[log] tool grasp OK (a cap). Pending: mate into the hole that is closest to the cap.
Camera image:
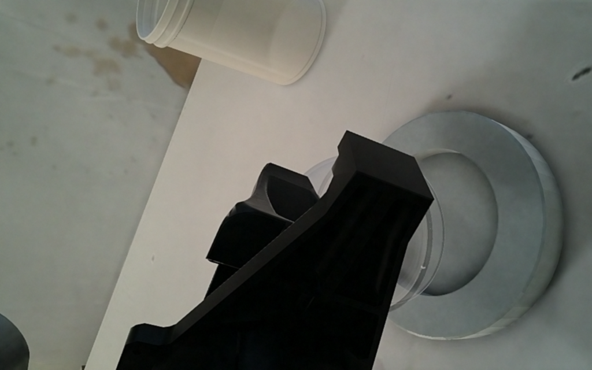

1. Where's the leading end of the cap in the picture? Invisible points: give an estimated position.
[383, 230]
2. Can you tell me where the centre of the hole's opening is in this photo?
[427, 220]
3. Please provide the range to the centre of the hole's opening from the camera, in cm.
27.2 cm
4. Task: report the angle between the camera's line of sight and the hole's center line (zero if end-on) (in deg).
37
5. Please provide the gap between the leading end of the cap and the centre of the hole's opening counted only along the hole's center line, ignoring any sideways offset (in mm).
27.9
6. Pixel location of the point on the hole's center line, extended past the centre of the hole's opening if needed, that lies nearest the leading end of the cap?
[395, 214]
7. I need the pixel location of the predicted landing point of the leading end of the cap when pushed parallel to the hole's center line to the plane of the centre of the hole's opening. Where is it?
[414, 235]
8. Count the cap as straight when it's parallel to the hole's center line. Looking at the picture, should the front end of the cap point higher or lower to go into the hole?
lower
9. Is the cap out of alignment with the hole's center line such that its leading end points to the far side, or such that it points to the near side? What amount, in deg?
1° to the far side
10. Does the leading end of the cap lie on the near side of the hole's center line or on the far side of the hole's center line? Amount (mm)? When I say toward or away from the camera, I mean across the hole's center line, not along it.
7.1 mm to the far side
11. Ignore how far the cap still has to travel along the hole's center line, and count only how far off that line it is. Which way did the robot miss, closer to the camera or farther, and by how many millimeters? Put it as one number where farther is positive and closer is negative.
+7.1 mm
